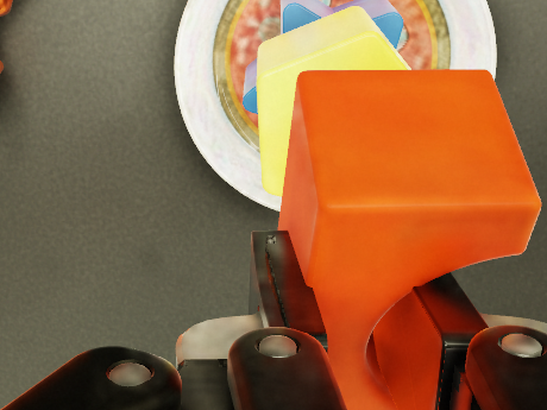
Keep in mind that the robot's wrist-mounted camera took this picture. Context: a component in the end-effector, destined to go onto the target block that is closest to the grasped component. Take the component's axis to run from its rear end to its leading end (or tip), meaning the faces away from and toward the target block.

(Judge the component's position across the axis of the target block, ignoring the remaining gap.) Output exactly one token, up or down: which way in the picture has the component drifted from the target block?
down
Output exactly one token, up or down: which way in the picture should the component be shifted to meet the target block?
up
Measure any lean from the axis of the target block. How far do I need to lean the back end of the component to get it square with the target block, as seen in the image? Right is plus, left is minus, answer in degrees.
-7°
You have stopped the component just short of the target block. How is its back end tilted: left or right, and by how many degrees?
Right, 7°
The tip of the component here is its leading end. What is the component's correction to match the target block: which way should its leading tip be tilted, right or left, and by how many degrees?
Right, 7 degrees
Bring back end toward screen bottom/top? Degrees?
Toward screen top, 26°
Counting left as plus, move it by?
1 mm
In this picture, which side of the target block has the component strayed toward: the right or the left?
It has strayed toward the right.
